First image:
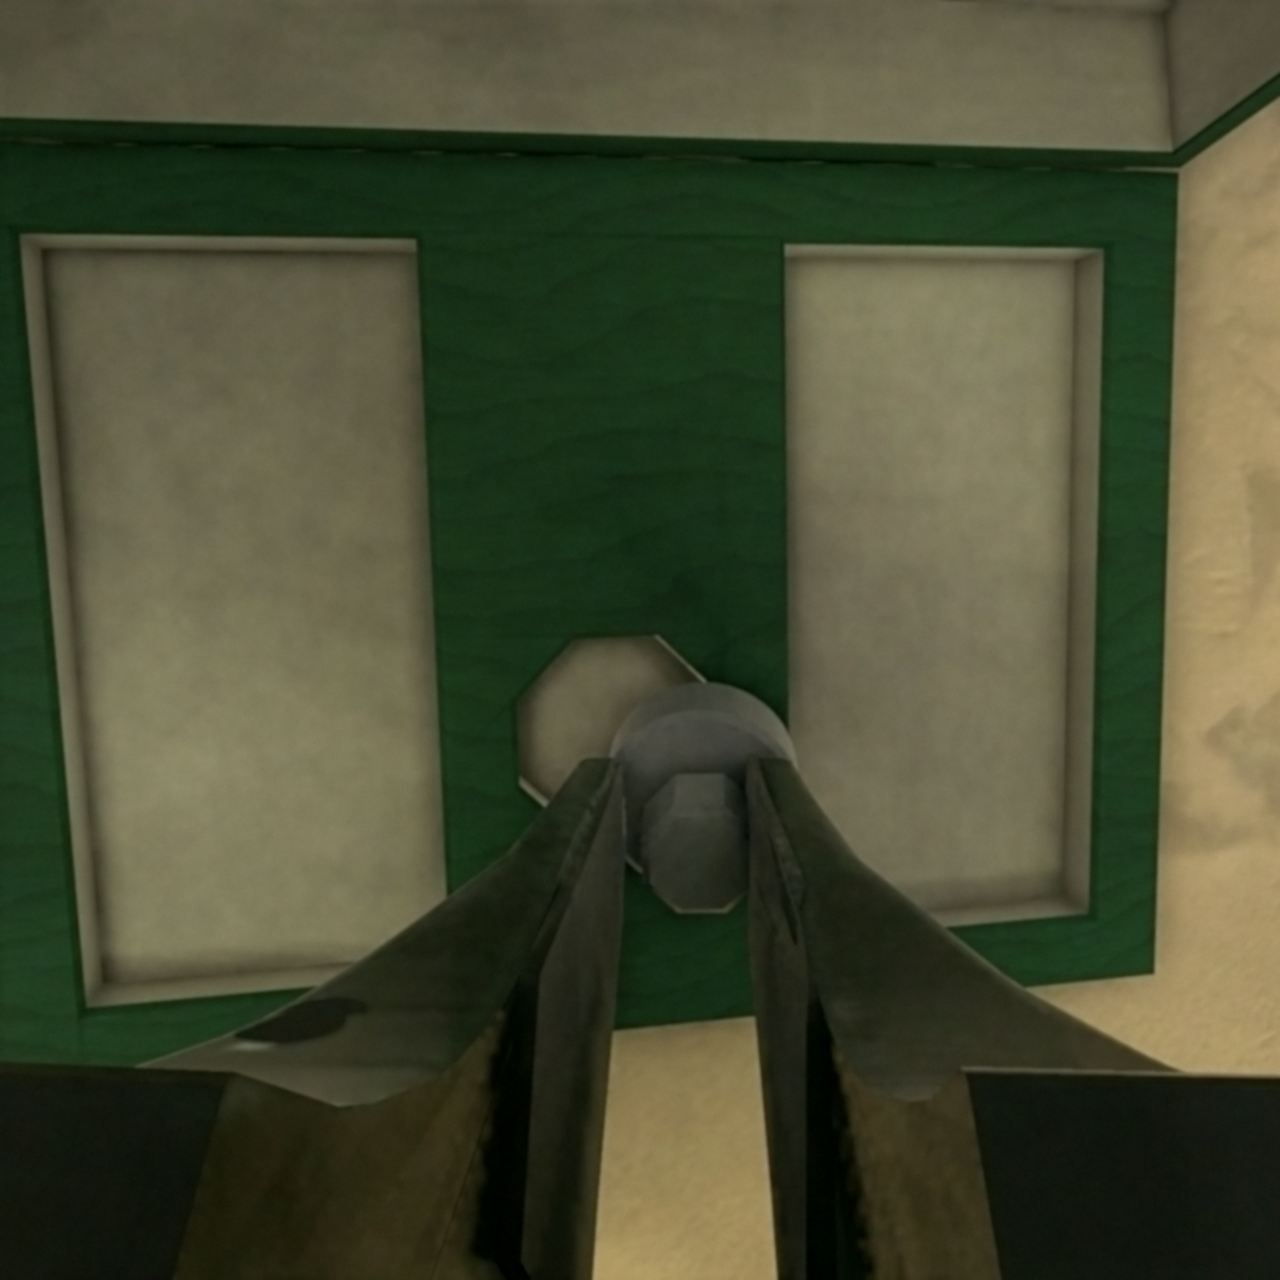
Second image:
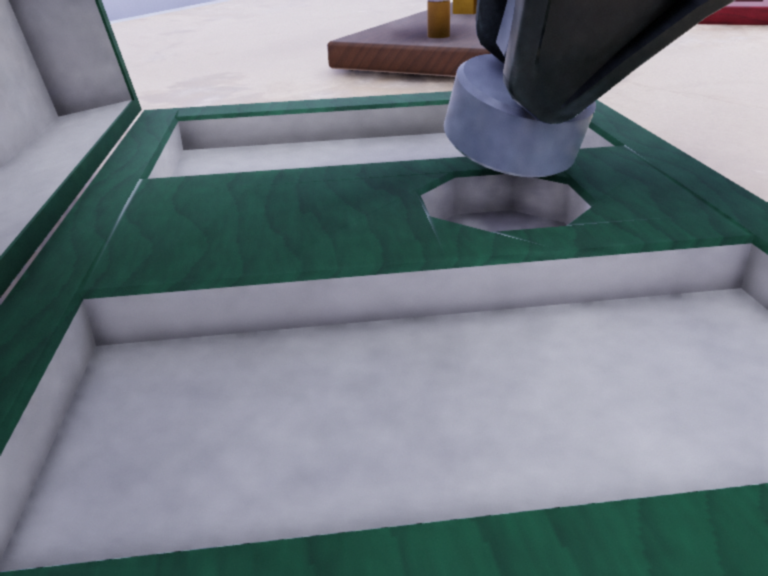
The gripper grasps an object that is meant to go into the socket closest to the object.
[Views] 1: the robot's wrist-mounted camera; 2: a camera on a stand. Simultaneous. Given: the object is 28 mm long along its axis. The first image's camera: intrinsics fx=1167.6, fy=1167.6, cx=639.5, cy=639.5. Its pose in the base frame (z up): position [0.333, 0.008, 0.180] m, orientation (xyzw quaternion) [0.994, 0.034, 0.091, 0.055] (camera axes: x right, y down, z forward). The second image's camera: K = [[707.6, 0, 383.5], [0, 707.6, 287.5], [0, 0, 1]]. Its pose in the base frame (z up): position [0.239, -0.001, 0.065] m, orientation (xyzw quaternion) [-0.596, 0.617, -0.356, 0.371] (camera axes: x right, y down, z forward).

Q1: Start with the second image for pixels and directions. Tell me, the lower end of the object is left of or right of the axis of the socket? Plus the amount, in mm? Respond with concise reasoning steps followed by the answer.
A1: Leading end at [508, 143], socket at [503, 196]
Gap along the axis ≈ 6.7 mm
Pushed straight in, it lands at [506, 176]
Its miss has a component of 1.9 px right
Scale that way ≈ 5.31 px/mm
Offset = 1.9 / 5.31 = 0.4 mm
So: 0.4 mm right

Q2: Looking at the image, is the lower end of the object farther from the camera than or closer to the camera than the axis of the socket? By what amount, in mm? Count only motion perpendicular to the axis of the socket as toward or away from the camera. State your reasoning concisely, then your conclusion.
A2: The second image: leading end at [508, 143], socket at [503, 196]
The first image: leading end at [702, 767], socket at [619, 738]
Let g be the gap along the axis, d the offset away from the second image's camera, and s the offset to the right in the second image
s ≈ 0.4 mm
In the second image it looks 10.1 mm out along the axis: 0.94 g + 0.35 d = 10.1
In the first image it looks 10.4 mm out along the axis: 0.25 g + 0.77 d + 0.58 s = 10.4
Solving: g = 6.6 mm, d = 11.1 mm
So: 11.1 mm farther

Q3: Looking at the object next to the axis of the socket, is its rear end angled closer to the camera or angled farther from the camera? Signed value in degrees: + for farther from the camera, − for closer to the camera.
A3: -10

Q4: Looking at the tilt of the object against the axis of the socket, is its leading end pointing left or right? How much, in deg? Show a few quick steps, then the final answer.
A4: Leading end at [508, 143]
10 mm back along its center line: [523, 95]
If it were straight, that would be at [511, 90]
The difference has a component of 12.9 px right
At about 5.49 px/mm, that's 12.9 / 5.49 = 2.3 mm
Its rear end leans asin(2.3 / 10) = 13° that way, so its leading end points left
So: 13° left
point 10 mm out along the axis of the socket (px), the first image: [631, 753]
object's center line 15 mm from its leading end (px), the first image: [701, 815]
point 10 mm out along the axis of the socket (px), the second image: [506, 142]
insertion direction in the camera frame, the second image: [0.03, 0.88, 0.47]
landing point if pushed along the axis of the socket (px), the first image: [691, 757]

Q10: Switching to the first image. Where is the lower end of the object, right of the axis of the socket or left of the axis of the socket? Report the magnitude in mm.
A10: 10.5 mm right

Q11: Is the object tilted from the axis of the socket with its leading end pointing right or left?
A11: right

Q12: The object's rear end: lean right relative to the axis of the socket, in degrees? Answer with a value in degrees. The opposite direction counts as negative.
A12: -13
